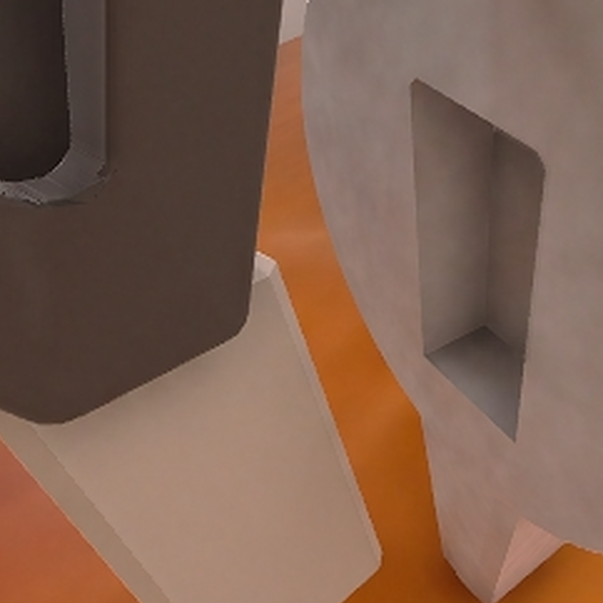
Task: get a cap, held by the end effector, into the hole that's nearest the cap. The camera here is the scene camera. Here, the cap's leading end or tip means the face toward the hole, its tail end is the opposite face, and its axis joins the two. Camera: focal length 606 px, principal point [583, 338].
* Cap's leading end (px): [289, 397]
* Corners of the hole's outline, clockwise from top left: [409, 73], [546, 156], [515, 443], [423, 355]
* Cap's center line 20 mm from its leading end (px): [94, 516]
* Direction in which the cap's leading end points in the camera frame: [0.59, -0.49, 0.64]
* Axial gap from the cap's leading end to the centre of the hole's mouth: 24.8 mm
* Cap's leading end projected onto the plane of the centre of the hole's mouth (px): [465, 312]
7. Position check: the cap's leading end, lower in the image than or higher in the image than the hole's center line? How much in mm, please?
Lower, 3.5 mm
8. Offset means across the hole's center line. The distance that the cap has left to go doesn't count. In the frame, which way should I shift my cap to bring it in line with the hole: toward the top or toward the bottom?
top
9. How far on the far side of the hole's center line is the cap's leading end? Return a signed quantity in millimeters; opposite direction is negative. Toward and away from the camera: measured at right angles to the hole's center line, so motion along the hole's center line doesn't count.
4.6
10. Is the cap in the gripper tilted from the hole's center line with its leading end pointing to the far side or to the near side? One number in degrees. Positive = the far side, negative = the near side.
5
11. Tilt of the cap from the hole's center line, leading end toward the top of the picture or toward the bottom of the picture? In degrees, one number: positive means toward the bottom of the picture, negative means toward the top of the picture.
-6
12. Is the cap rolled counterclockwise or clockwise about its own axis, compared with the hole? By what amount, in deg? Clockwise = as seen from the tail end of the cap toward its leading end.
Counterclockwise, 10°
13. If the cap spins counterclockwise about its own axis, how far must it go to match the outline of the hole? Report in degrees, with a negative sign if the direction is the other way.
-10
